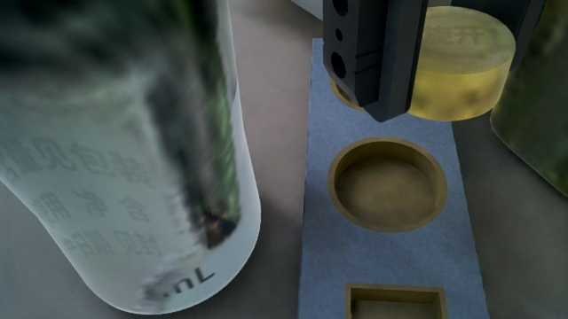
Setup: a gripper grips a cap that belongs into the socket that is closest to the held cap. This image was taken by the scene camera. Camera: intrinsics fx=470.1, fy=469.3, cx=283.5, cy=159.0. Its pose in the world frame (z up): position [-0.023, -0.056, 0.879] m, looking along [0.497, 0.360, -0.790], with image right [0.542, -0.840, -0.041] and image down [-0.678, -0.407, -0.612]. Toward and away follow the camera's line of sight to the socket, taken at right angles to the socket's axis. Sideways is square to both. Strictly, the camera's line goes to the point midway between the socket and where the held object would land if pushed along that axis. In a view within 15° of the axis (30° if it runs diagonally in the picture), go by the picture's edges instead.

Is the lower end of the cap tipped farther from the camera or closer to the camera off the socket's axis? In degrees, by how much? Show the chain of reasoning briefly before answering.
Lower end at (439, 84)
10 mm back along its center line: (446, 52)
If it were straight, that would be at (448, 54)
The difference has a component of 1.6 px farther from the camera
At about 2.62 px/mm, that's 1.6 / 2.62 = 0.6 mm
Its top leans asin(0.6 / 10) = 3° that way, so its lower end points closer to the camera
Answer: closer, 3°
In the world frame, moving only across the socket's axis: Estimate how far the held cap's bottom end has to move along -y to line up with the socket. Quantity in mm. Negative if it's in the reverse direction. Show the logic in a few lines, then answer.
Move right ≈ -7.2 mm, along [0.22, -0.98, 0.00]
Move farther from the camera ≈ -8.7 mm, along [0.98, 0.22, 0.00]
y: -7.2 × -0.98 + -8.7 × 0.22 = 5.1 mm
Answer: -5.1
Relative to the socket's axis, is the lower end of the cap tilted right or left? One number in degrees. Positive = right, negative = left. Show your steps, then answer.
Lower end at (439, 84)
10 mm back along its center line: (446, 52)
If it were straight, that would be at (448, 54)
The difference has a component of 2.1 px left
At about 4.26 px/mm, that's 2.1 / 4.26 = 0.5 mm
Its top leans asin(0.5 / 10) = 3° that way, so its lower end points right
Answer: 3
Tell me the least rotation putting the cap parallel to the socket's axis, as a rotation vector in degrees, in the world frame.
[3, -3, 0]
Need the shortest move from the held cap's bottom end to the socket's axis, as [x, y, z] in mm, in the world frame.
[-10.1, 5.1, 0.0]
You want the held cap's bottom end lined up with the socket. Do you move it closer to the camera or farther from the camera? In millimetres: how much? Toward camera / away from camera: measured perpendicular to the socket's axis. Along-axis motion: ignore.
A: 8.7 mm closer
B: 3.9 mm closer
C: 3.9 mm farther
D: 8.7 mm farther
A
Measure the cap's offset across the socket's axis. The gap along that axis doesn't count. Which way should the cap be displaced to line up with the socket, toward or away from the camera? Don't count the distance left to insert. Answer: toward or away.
toward
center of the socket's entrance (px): (386, 181)
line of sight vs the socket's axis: 36°
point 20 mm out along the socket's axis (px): (395, 140)
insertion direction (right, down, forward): [0.04, 0.61, 0.79]
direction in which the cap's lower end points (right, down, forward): [0.07, 0.67, 0.74]
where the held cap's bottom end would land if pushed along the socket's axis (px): (415, 166)
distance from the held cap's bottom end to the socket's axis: 11.3 mm
